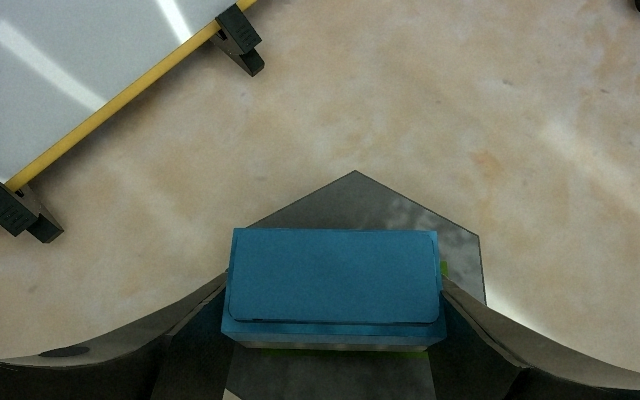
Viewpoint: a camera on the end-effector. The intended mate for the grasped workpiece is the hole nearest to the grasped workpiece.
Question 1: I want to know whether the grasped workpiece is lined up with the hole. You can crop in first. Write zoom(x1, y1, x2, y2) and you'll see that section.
zoom(220, 60, 560, 400)
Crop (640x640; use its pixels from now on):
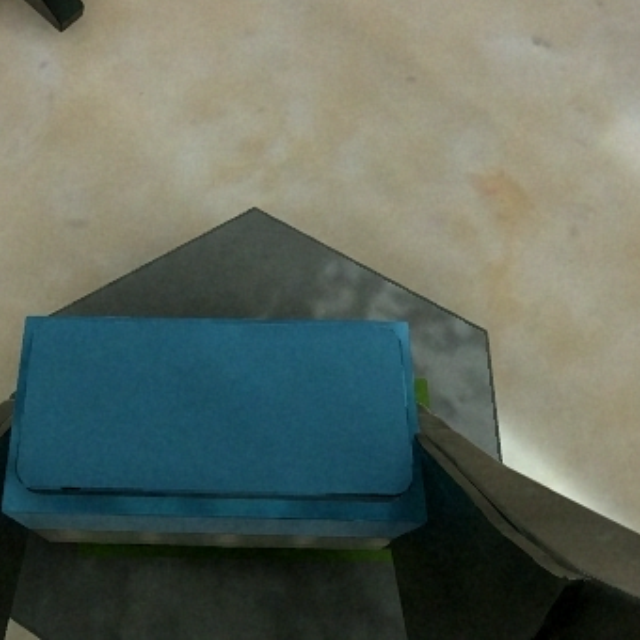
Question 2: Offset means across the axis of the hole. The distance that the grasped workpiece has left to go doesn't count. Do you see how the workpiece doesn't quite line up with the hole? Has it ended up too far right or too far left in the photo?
It's ended up too far left.
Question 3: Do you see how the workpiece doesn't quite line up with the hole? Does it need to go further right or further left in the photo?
It needs to go further right.
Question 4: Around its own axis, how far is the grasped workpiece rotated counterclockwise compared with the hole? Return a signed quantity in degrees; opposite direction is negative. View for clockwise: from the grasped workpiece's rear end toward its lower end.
0
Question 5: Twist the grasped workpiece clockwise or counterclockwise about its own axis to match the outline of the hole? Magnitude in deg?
0°
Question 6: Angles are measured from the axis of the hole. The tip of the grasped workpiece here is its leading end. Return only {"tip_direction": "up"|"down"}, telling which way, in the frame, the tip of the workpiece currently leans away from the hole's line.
{"tip_direction": "down"}
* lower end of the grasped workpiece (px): [213, 462]
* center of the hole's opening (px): [257, 464]
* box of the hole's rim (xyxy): [99, 384, 420, 551]
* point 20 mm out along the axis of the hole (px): [264, 455]
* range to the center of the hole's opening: 16.6 cm
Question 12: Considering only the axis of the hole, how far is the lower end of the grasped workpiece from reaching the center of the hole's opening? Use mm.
Hard to tell when looking along the axis: roughly 0 to 10 mm. A look from the side would help.
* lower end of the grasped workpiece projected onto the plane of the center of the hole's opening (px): [213, 464]
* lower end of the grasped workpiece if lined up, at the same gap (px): [259, 462]
